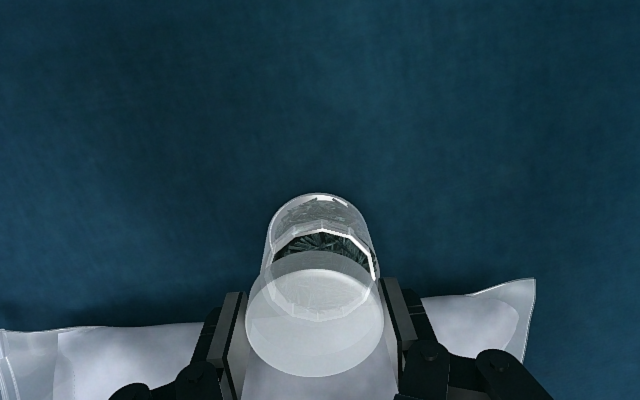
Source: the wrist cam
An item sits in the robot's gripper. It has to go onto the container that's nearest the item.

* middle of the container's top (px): [320, 277]
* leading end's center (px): [314, 306]
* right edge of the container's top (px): [375, 275]
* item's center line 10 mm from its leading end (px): [314, 323]
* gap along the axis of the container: 11 mm
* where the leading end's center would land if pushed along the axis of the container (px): [313, 290]
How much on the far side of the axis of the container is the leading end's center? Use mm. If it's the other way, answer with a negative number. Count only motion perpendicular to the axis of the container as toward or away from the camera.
+7
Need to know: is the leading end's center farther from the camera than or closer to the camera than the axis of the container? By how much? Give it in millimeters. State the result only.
7 mm farther
